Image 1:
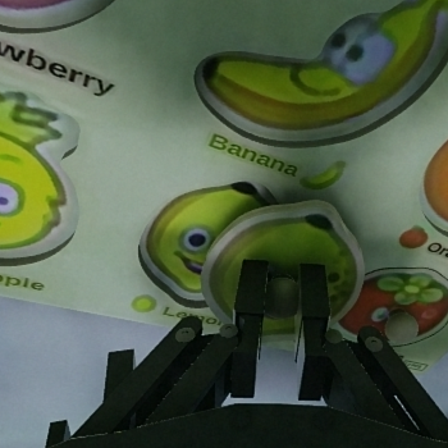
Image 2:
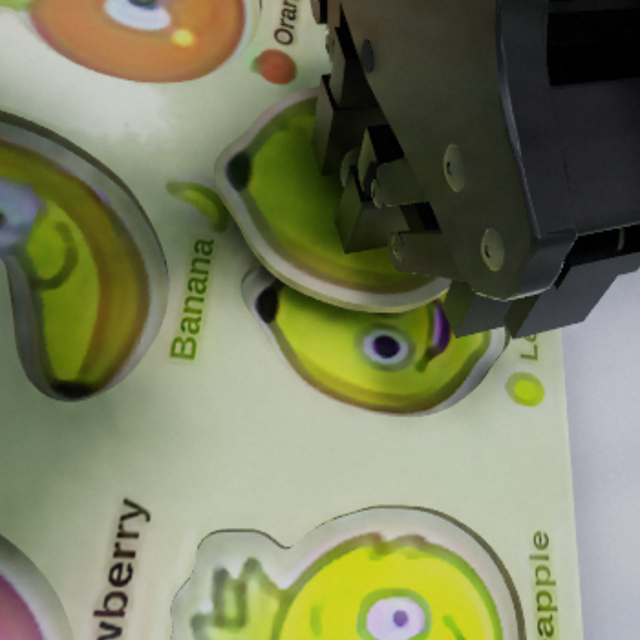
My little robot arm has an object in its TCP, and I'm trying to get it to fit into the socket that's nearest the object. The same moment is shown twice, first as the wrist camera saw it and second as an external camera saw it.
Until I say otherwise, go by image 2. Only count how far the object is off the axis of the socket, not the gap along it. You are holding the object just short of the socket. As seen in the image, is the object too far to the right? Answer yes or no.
No
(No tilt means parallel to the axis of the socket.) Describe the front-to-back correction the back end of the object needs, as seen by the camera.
Leaning away from the camera
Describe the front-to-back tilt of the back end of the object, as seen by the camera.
Leaning toward the camera
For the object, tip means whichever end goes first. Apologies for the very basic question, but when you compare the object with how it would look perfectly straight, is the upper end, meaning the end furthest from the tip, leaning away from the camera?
No
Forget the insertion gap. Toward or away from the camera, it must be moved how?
Toward the camera
